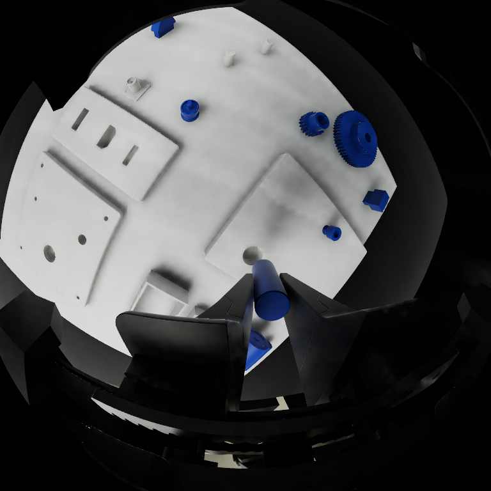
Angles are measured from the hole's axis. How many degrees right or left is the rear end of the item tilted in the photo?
15° left.
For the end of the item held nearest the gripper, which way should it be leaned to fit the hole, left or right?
right
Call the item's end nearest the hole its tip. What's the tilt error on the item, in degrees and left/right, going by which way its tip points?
15° right
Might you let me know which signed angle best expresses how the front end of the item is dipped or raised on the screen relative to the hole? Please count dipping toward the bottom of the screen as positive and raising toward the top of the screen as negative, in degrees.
+7°
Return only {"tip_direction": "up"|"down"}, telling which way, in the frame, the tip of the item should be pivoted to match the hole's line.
{"tip_direction": "up"}
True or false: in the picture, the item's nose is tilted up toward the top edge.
False
